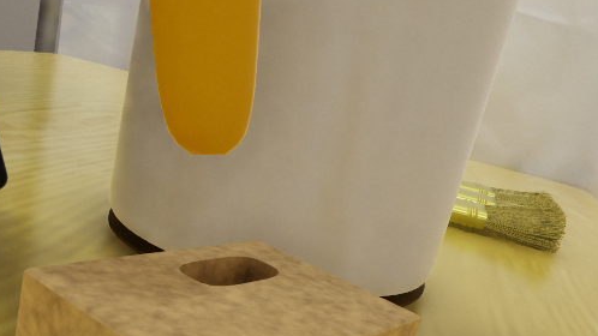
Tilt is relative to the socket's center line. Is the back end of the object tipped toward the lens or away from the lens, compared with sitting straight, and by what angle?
Away from the lens, 10°

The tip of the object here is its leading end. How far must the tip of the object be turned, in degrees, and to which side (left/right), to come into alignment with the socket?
13 degrees, left

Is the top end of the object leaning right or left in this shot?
Left.

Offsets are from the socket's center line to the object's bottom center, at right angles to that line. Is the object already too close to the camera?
Yes

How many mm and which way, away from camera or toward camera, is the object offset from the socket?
11.3 mm toward the camera.

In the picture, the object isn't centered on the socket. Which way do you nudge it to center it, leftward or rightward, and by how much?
Rightward, 8.3 mm
